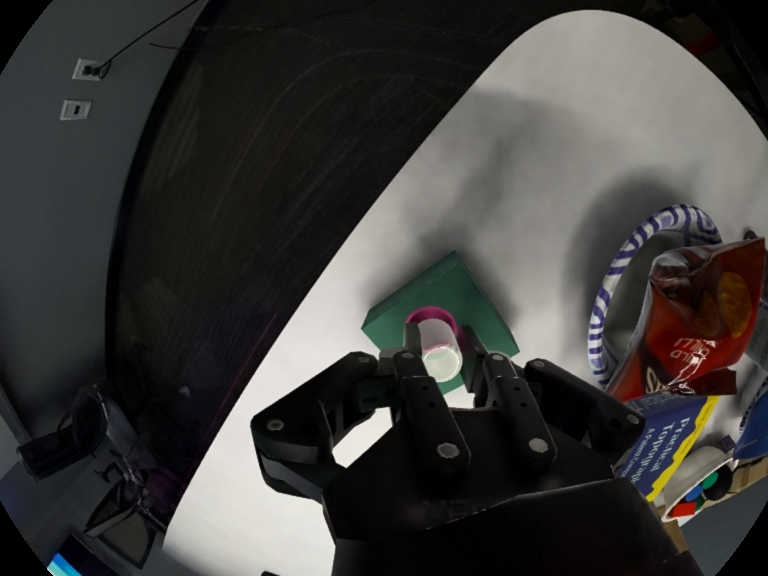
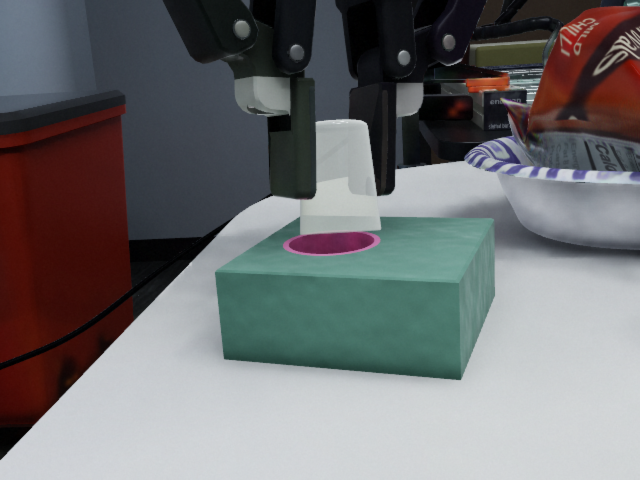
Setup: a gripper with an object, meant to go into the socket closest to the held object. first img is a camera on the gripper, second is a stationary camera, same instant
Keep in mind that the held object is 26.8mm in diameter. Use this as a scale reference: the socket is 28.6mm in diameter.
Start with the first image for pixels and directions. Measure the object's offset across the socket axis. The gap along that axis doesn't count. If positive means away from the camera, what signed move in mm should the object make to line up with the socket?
-4.2 mm

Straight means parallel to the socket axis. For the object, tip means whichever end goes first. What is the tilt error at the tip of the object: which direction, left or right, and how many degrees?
Left, 8°

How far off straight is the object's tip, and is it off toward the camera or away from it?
11°, away from the camera

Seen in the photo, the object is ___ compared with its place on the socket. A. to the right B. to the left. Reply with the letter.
A
